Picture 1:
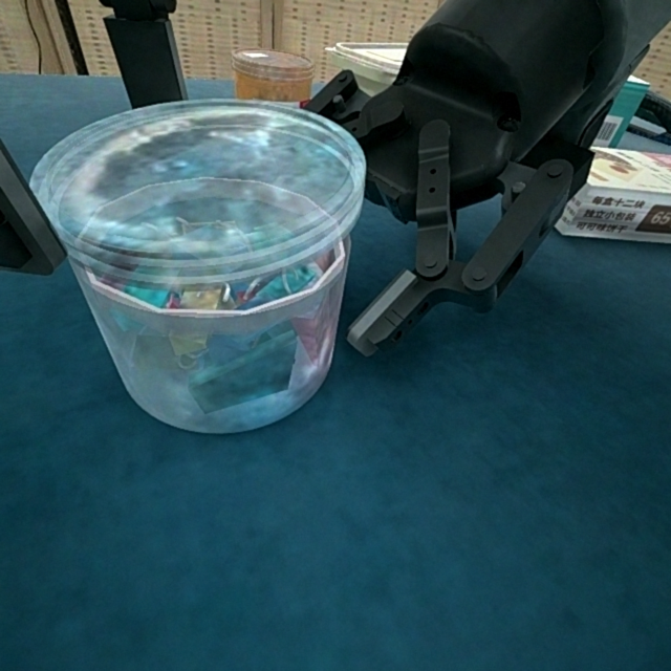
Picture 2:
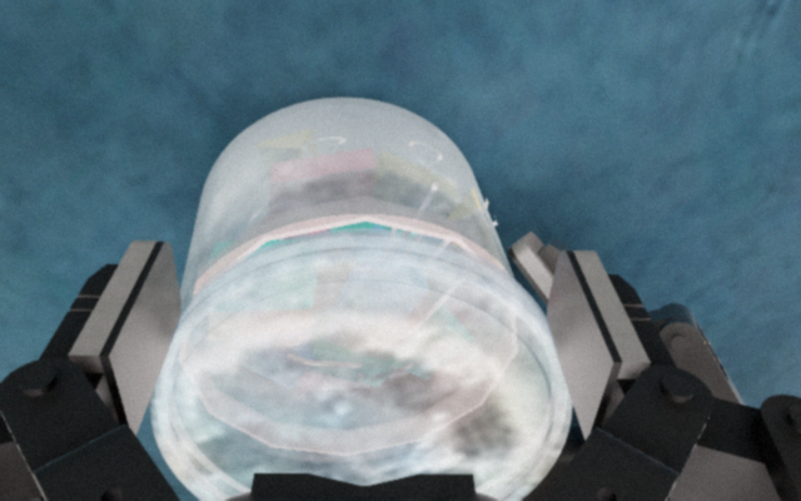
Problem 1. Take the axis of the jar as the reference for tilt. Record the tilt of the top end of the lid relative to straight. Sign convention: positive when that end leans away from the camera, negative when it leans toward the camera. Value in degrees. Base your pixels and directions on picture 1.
-3°

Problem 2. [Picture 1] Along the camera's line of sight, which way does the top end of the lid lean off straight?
Toward the camera

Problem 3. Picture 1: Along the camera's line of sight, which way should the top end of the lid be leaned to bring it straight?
Away from the camera

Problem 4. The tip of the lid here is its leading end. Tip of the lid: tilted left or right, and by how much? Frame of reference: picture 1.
Right by 6°

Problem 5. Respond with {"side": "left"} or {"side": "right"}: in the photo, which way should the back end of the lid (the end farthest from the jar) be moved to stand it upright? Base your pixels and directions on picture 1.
{"side": "right"}

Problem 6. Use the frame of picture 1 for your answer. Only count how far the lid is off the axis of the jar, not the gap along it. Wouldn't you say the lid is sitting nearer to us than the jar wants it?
No

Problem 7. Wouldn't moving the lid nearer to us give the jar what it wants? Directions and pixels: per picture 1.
Yes
